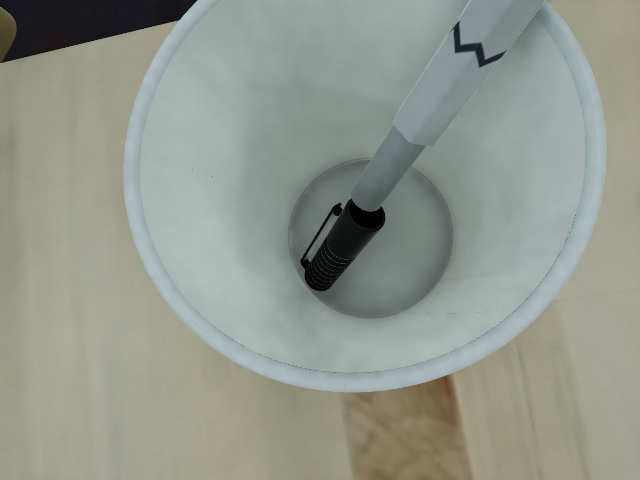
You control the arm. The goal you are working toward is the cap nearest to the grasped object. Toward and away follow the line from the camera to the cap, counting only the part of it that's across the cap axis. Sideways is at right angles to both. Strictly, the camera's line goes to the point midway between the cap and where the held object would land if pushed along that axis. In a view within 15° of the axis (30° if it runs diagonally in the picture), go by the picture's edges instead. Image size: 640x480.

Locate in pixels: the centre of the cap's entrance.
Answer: (366, 212)
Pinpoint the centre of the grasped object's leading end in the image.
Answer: (366, 197)
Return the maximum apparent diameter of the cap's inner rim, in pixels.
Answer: 36 px
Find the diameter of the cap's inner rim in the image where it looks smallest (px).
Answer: 28 px
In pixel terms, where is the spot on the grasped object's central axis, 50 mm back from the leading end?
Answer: (477, 40)
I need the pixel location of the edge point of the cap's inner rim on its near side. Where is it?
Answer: (358, 224)
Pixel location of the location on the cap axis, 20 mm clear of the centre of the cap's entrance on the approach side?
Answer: (396, 171)
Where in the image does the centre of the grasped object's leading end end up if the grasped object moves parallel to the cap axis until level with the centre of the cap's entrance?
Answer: (353, 216)
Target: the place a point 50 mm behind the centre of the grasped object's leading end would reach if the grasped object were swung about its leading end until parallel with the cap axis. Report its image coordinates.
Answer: (469, 48)
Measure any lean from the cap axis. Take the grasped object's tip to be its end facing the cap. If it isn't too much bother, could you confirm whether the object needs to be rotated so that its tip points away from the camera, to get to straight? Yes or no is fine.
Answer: Yes
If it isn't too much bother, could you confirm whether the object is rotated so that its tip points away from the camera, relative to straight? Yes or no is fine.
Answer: No
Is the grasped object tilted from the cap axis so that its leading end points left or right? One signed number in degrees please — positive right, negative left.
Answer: 0
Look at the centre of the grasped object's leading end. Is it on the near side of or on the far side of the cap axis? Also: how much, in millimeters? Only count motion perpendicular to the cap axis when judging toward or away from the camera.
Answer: near side, 3.7 mm
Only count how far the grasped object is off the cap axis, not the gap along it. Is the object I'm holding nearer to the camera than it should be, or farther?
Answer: It's nearer than it should be.
